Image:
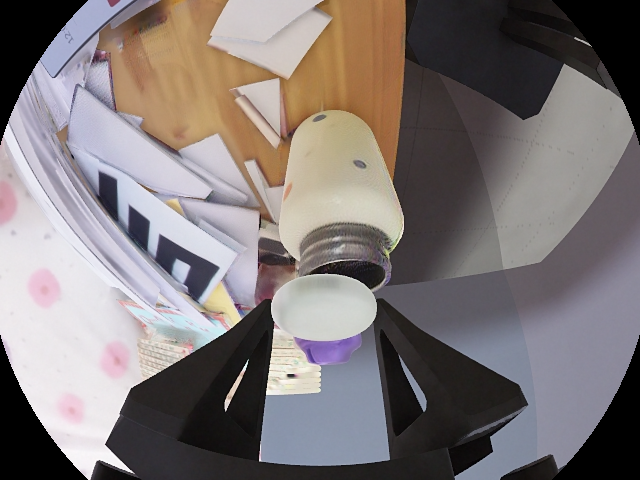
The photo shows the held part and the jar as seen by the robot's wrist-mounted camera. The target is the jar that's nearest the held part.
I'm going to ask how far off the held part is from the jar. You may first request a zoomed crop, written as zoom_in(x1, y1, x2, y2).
zoom_in(160, 130, 400, 370)
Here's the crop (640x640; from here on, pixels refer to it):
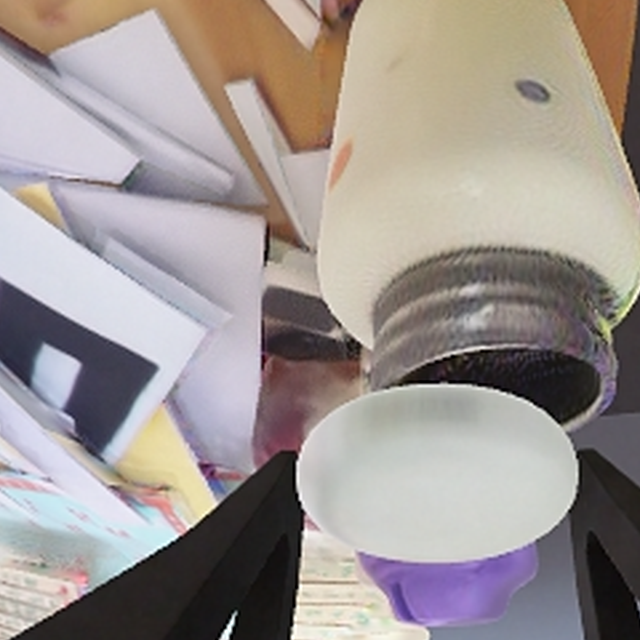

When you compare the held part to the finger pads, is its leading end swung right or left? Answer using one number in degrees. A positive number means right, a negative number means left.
0

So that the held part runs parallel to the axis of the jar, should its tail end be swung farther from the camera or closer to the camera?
Farther

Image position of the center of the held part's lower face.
(436, 450)

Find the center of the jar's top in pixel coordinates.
(496, 404)

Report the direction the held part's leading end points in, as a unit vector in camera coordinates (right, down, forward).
[0.00, -0.70, 0.72]

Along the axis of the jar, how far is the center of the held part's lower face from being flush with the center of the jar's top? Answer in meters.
0.010 m

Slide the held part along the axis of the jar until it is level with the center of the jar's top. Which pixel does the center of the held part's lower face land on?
(435, 405)

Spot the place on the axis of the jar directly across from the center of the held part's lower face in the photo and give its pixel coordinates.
(500, 449)
